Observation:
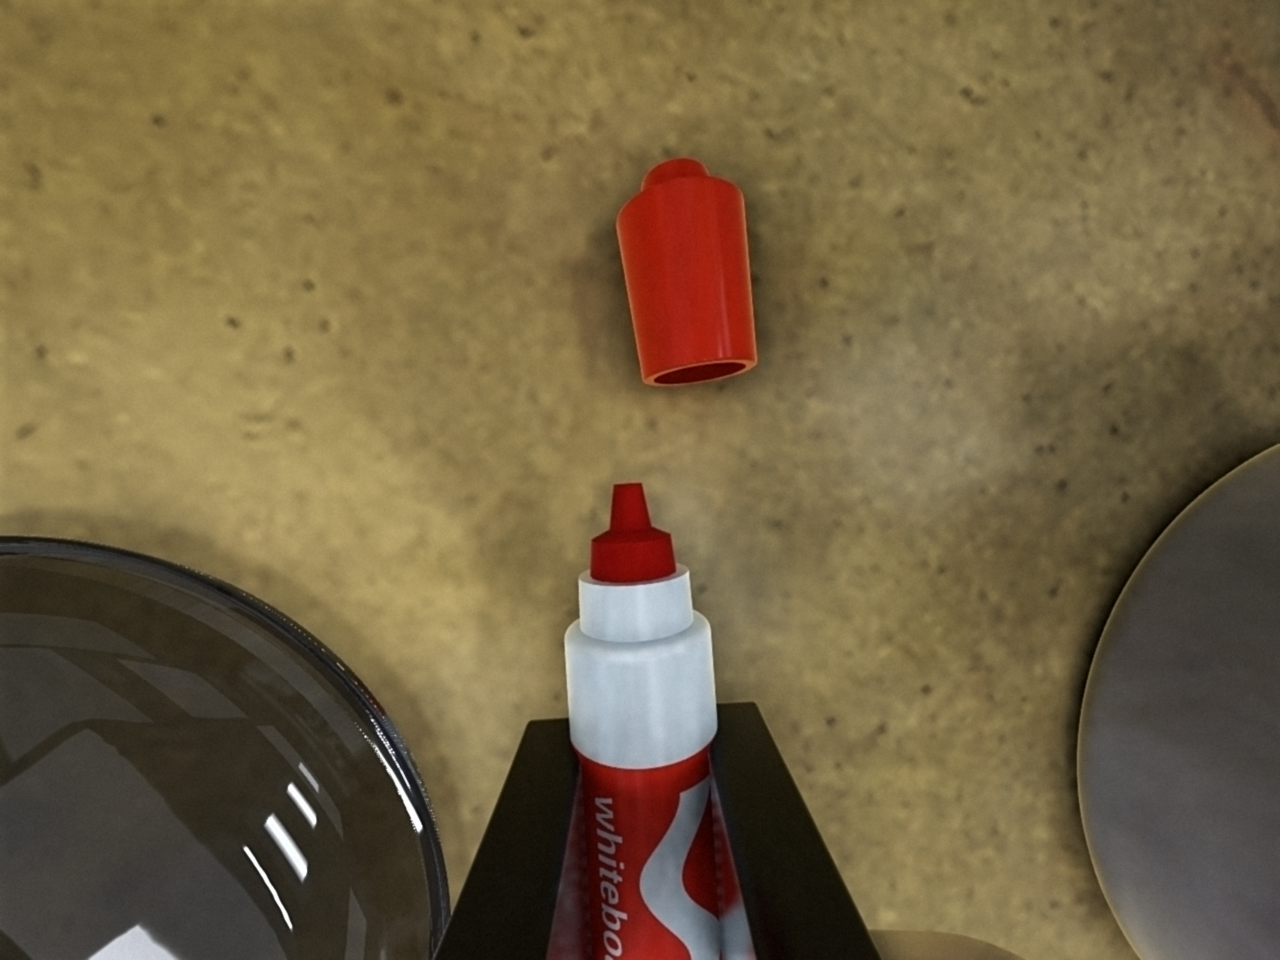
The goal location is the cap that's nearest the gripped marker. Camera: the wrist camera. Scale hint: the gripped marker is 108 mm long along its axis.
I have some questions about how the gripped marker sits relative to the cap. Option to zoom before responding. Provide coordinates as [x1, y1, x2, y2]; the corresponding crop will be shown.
[280, 250, 980, 950]
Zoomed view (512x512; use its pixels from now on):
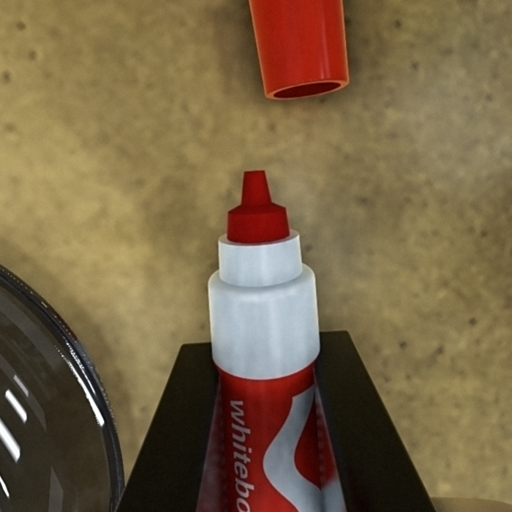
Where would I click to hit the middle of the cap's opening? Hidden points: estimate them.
(306, 90)
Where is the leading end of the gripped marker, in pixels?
(254, 170)
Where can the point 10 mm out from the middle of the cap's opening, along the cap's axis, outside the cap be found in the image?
(313, 140)
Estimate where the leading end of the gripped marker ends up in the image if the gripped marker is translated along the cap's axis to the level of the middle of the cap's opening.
(242, 81)
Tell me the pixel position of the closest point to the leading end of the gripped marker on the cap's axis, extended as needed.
(315, 159)
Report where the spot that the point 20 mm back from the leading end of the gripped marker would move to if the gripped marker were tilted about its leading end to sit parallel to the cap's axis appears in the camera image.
(271, 297)
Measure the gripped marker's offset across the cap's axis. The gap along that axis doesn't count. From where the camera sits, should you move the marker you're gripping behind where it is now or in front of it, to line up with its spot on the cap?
Behind
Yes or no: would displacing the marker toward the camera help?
No
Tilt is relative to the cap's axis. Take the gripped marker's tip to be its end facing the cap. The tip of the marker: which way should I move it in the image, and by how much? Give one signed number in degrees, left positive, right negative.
4°
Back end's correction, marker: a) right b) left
a
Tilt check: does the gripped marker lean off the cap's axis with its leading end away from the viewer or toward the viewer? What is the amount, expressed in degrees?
away, 1°
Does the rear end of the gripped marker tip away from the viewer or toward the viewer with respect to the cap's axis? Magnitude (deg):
toward, 1°
